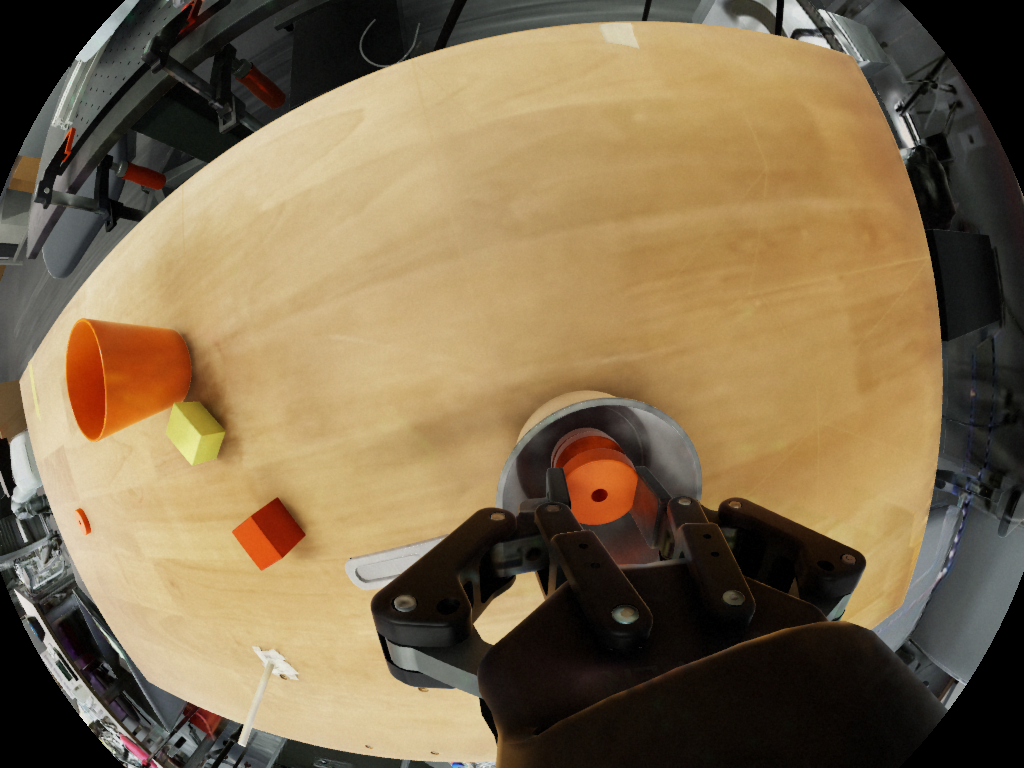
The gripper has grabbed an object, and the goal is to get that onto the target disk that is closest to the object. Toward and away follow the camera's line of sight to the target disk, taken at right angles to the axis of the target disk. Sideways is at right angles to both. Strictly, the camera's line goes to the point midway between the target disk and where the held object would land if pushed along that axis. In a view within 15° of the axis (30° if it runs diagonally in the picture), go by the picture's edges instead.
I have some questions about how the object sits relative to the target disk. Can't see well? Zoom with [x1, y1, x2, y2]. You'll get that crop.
[530, 380, 670, 520]
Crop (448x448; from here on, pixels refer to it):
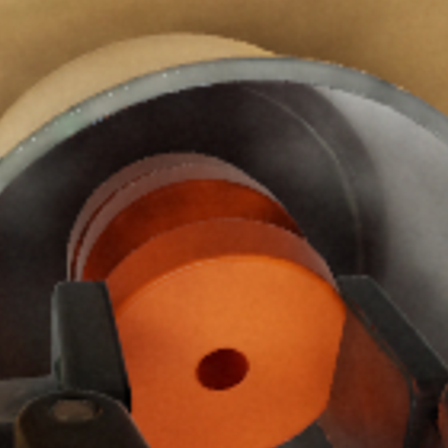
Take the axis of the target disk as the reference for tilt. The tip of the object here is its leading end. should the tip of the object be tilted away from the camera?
yes
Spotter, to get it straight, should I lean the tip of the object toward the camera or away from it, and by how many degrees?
Away from the camera, 12.5°
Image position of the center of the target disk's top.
(199, 295)
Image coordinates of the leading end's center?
(213, 325)
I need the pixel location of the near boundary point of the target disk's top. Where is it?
(150, 192)
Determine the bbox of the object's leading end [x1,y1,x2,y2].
[85, 216, 337, 422]
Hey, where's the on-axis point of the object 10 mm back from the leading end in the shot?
(225, 368)
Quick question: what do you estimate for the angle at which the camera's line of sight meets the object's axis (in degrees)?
37.9°
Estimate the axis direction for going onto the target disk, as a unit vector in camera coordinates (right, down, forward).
[0.03, -0.13, 0.99]
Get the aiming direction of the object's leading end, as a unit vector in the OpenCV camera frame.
[0.03, -0.36, 0.93]
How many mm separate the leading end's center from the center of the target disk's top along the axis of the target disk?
12.4 mm
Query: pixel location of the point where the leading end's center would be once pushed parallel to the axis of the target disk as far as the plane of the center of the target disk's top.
(198, 294)
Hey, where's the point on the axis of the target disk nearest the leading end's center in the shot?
(213, 326)
